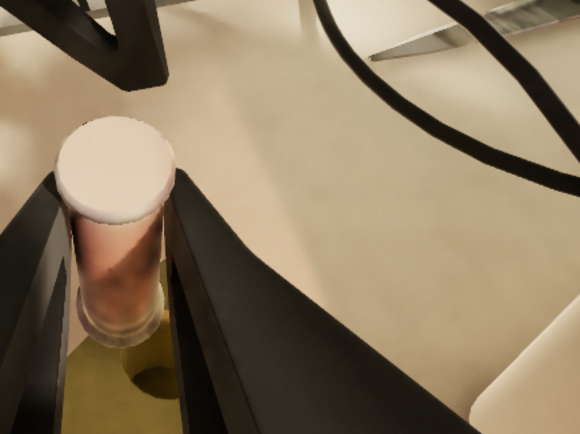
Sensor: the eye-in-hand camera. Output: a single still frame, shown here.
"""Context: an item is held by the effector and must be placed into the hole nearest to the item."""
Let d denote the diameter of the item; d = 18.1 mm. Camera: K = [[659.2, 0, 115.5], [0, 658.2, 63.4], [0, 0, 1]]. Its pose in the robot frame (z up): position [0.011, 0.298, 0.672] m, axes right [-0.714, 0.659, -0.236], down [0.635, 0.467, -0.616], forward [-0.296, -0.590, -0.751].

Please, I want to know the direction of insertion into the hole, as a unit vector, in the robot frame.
[0.31, 0.00, -0.95]
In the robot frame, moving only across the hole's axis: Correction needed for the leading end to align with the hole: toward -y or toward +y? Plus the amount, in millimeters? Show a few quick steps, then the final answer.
Move to the right ≈ 10.4 mm, along [-0.67, 0.71, -0.22]
Move further from the camera ≈ -1.4 mm, along [-0.68, -0.70, -0.22]
y: 10.4 × 0.71 + -1.4 × -0.7 = 8.4 mm
Answer: +y, 8.4 mm
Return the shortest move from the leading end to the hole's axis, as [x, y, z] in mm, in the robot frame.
[-6.0, 8.4, -1.9]
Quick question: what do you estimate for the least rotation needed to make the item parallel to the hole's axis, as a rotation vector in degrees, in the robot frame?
[6, -7, 2]
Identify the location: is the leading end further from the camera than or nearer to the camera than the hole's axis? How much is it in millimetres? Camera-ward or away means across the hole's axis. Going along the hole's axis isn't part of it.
Further, 1.4 mm
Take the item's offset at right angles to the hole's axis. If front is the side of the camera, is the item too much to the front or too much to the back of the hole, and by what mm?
Too much to the back, 1.4 mm.
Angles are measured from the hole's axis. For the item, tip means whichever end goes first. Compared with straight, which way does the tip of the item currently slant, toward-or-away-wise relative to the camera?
Away from the camera
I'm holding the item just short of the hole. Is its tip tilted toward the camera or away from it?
Away from the camera.
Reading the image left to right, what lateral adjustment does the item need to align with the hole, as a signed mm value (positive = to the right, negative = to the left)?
+10.4 mm
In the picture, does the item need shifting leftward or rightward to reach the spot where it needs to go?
It needs shifting rightward.
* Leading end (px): x=120, y=304
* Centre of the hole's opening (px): x=166, y=352
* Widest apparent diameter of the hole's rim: 95 px
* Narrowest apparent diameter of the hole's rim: 88 px
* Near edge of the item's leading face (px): x=117, y=349
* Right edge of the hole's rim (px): x=214, y=355
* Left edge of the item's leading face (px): x=76, y=301
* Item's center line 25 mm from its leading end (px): x=118, y=248
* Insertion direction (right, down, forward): [0.00, 0.78, 0.62]
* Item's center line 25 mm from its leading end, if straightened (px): x=120, y=229
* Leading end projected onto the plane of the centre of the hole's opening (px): x=120, y=342
